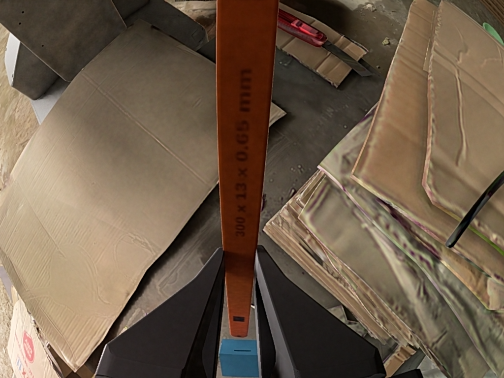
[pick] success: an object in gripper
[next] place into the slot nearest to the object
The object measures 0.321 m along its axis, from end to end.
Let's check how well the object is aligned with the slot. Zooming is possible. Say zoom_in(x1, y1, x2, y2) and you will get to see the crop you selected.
zoom_in(190, 260, 290, 360)
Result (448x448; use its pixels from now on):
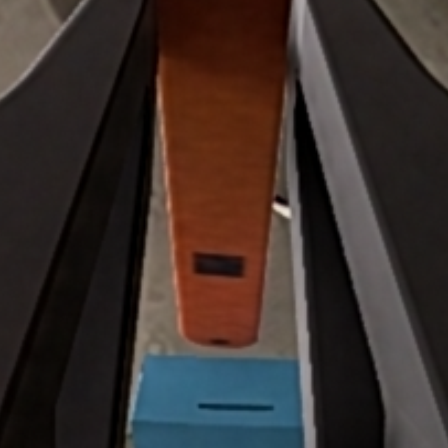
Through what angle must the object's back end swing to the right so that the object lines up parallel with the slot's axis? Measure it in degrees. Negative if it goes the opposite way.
-1.3
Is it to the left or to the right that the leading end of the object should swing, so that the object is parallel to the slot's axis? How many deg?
1.3° right
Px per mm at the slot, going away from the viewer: 3.3
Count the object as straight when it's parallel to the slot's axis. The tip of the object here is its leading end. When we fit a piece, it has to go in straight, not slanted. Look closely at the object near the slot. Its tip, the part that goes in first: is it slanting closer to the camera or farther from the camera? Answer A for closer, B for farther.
B
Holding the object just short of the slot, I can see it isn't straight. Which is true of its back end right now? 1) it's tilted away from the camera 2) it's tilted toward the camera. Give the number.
2
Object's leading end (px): [219, 346]
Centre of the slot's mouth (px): [236, 407]
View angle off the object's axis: 16.1°
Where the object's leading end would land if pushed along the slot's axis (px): [223, 408]
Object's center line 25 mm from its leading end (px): [219, 308]
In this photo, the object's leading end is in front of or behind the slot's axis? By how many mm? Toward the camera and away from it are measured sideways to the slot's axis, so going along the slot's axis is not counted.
0.2 mm in front
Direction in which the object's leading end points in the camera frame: [-0.05, 0.77, 0.64]
